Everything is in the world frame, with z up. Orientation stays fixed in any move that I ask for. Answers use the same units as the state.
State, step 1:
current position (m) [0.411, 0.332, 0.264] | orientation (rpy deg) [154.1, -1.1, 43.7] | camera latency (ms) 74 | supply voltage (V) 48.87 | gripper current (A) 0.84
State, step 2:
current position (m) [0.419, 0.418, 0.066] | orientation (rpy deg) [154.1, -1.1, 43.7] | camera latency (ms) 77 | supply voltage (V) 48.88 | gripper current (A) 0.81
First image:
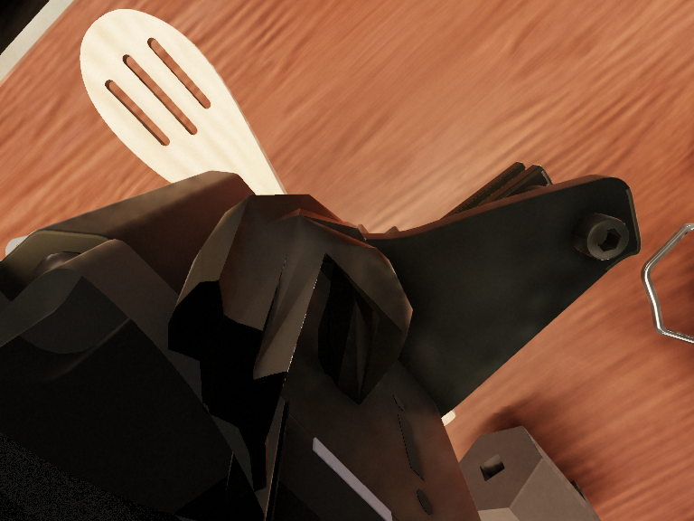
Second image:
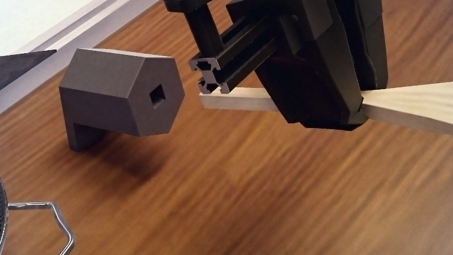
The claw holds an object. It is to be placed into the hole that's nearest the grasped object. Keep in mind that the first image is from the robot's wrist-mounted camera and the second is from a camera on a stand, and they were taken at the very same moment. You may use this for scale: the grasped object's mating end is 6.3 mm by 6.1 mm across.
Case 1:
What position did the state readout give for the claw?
[0.419, 0.418, 0.066]

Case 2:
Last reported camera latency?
77 ms

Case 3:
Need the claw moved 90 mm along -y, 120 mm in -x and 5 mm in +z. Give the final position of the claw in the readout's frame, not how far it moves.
[0.299, 0.328, 0.071]

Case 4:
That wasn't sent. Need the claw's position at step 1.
[0.411, 0.332, 0.264]
